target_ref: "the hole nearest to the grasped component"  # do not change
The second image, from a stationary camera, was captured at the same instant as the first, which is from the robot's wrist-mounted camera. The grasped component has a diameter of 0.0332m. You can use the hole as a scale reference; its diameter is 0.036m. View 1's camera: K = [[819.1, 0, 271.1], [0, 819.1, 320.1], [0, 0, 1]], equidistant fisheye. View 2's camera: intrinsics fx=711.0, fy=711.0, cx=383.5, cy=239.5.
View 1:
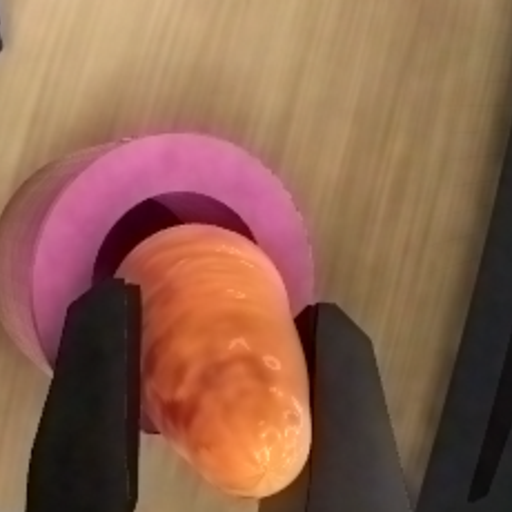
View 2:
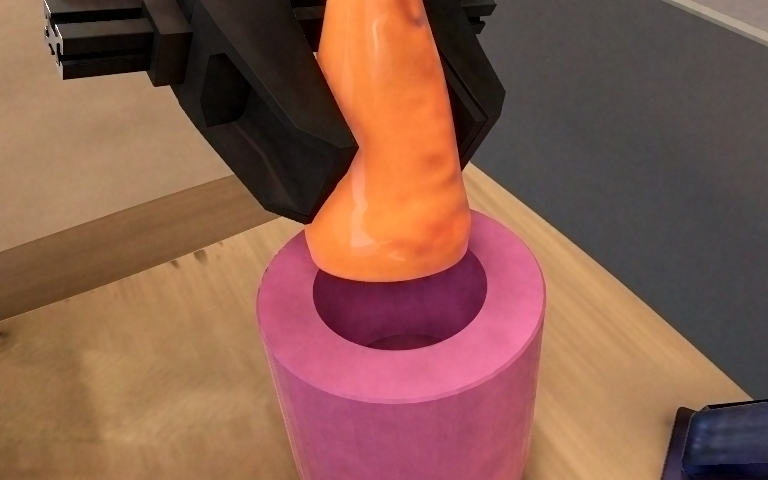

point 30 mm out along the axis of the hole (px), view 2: (390, 162)
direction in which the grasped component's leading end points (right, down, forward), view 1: [-0.24, -0.37, 0.90]
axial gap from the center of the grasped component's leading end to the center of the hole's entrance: 5.9 mm
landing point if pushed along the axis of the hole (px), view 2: (391, 275)
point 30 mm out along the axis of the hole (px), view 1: (251, 302)
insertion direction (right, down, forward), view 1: [-0.47, -0.13, 0.87]
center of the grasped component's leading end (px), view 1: (191, 304)
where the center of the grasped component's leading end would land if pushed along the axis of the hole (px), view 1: (179, 300)
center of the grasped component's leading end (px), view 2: (389, 254)
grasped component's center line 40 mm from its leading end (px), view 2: (377, 52)
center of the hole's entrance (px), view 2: (399, 283)
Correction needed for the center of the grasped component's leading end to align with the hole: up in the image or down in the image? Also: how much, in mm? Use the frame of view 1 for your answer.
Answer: up, 3.0 mm
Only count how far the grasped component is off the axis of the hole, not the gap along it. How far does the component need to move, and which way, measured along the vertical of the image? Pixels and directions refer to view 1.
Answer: 3.0 mm toward the top
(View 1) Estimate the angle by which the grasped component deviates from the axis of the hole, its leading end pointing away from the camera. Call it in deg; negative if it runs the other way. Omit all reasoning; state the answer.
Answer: 9
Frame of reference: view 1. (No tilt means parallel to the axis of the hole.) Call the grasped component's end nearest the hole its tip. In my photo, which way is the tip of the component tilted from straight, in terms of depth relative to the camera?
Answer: Away from the camera
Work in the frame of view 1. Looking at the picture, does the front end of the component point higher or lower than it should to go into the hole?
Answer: higher
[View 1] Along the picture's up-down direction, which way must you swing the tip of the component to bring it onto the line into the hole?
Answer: Downward
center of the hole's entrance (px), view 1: (181, 285)
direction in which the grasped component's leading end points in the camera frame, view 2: [0.06, 0.93, 0.36]
